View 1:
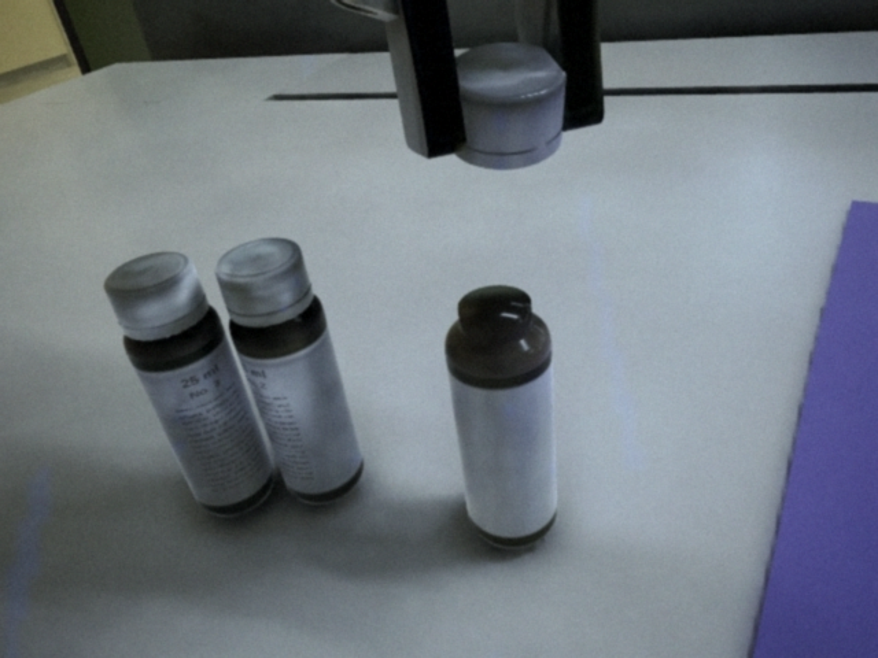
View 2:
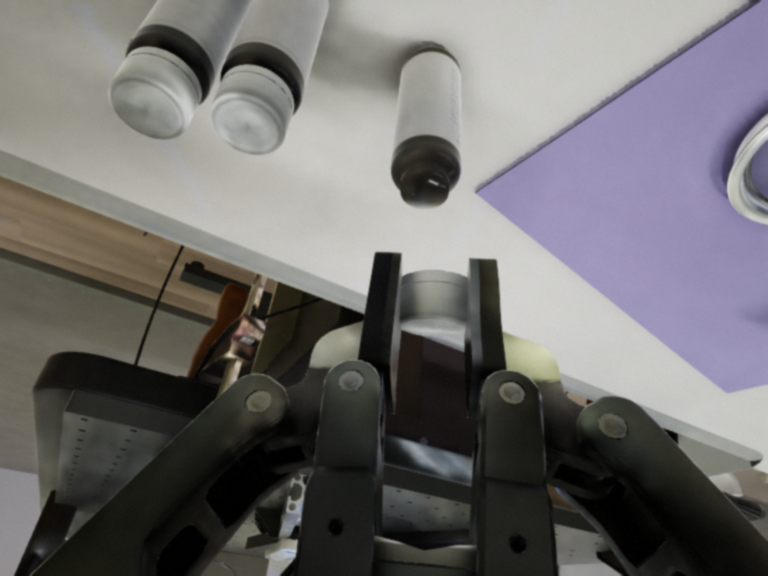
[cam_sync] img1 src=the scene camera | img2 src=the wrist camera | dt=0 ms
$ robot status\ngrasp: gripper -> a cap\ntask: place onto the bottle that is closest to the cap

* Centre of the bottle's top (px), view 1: x=494, y=304
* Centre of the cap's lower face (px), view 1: x=504, y=137
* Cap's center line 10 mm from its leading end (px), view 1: x=504, y=87
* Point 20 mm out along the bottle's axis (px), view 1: x=487, y=220
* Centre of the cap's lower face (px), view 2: x=435, y=283
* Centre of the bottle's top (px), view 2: x=424, y=192
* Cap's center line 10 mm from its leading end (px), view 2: x=434, y=316
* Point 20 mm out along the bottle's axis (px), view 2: x=421, y=239
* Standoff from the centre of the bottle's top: 36.1 mm
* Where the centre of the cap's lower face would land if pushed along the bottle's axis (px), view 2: x=438, y=193
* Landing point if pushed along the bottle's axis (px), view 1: x=514, y=300

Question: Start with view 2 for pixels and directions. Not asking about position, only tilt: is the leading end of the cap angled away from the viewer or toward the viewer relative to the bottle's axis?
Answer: Toward

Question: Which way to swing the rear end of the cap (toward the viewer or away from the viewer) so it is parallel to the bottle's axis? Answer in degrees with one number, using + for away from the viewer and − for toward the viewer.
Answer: -15

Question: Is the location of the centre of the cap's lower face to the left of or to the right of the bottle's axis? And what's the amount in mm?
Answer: Right, 4.6 mm

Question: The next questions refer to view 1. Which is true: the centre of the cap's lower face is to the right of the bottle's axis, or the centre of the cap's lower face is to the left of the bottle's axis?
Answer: Right

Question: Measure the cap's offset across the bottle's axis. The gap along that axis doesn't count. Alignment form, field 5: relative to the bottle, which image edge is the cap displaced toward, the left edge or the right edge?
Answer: Right edge
